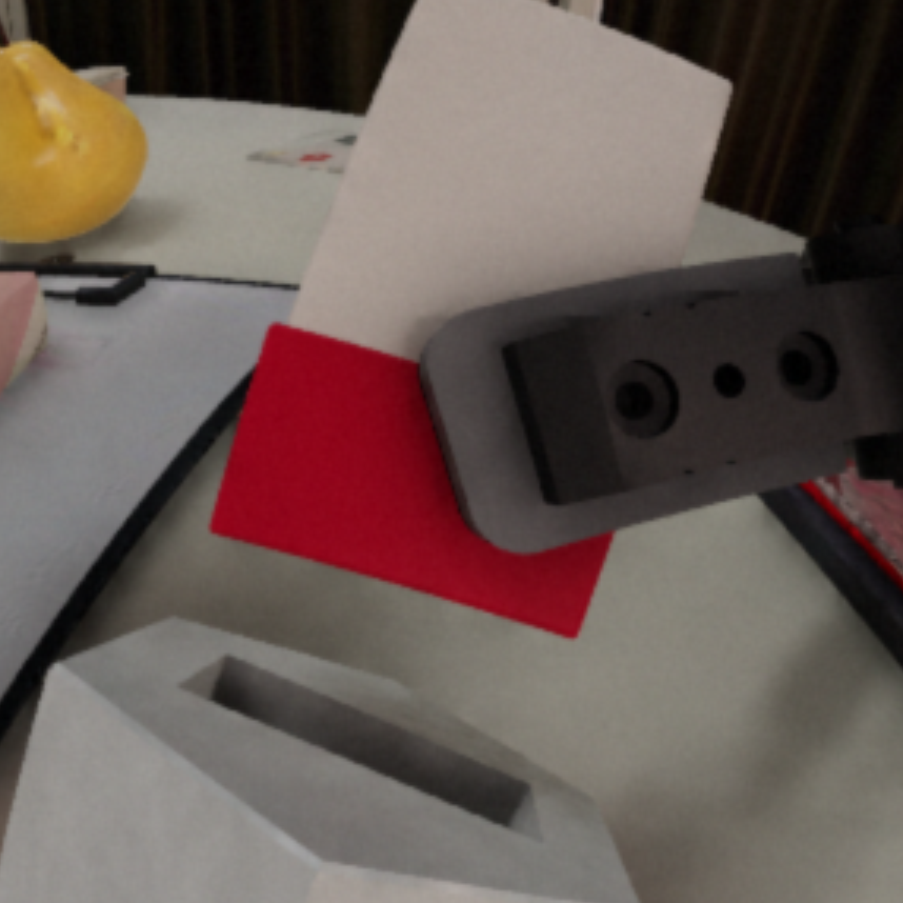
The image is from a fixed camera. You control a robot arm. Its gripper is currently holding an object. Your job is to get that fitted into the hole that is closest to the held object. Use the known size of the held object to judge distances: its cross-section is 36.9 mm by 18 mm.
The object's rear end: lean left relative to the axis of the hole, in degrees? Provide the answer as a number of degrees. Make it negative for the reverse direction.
6
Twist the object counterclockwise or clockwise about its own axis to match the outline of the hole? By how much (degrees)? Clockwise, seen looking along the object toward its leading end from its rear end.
Clockwise, 8°
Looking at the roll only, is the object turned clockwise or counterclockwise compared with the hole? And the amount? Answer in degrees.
Counterclockwise, 8°
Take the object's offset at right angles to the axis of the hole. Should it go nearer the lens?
Yes
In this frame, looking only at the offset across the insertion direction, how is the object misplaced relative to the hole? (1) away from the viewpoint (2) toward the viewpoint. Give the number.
1
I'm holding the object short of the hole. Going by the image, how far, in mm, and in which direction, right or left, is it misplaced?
4.8 mm, left
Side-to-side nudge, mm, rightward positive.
4.8 mm
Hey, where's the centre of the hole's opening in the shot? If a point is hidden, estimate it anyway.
(370, 739)
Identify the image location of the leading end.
(391, 574)
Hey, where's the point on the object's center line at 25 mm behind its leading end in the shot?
(465, 346)
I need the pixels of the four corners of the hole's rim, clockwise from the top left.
(175, 686), (227, 653), (530, 784), (544, 844)
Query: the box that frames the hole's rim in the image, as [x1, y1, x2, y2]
[175, 653, 544, 844]
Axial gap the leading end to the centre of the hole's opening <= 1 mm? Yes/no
No
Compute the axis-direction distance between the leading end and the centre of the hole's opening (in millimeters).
16.1 mm
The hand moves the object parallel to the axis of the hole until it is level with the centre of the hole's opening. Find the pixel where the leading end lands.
(332, 712)
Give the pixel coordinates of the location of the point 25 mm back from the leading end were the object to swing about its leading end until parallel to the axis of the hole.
(489, 356)
